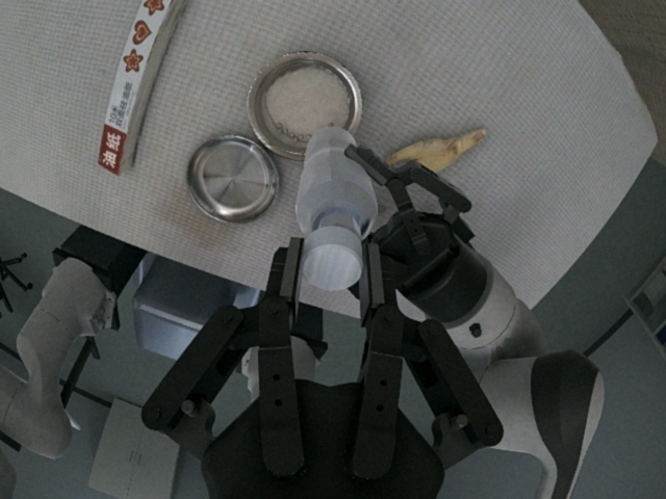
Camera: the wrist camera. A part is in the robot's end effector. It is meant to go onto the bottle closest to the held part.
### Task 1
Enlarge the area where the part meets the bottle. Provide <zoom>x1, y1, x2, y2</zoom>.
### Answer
<zoom>270, 200, 390, 320</zoom>
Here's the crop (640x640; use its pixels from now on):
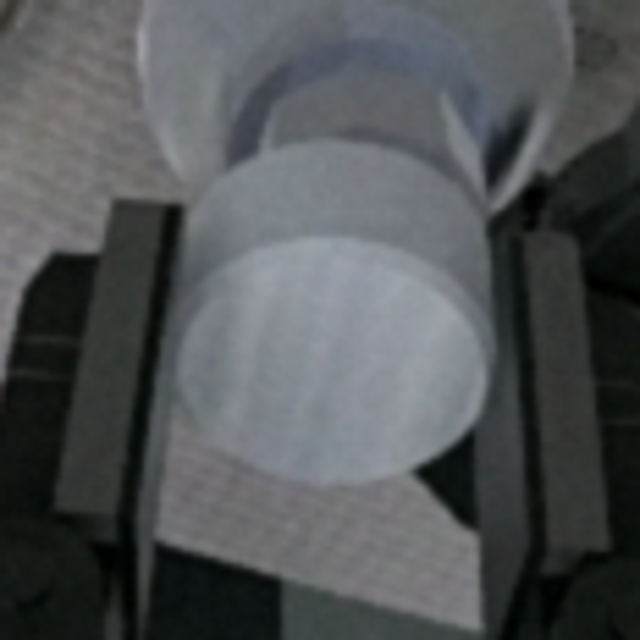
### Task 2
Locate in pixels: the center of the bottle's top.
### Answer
(370, 228)
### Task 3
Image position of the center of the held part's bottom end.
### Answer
(335, 266)
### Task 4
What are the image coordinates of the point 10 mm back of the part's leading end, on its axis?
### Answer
(333, 331)
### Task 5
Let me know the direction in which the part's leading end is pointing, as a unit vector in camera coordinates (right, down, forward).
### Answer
[0.03, -0.63, 0.77]
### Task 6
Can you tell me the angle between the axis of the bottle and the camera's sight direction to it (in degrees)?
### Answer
35
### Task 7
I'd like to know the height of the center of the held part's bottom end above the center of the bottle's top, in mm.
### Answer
10
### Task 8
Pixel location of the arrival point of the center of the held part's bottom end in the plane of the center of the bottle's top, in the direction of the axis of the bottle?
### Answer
(332, 212)
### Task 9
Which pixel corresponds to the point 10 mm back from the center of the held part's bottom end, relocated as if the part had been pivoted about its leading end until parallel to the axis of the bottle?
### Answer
(339, 328)
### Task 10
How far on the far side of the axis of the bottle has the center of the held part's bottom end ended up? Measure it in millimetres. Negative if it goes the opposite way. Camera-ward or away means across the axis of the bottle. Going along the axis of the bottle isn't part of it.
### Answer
-2
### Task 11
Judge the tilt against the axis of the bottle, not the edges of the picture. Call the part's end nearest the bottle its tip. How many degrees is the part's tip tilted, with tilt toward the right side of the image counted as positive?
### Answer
4°
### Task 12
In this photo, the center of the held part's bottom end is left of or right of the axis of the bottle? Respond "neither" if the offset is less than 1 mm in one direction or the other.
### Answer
Left
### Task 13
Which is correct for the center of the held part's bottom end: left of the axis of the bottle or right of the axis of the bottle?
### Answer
Left
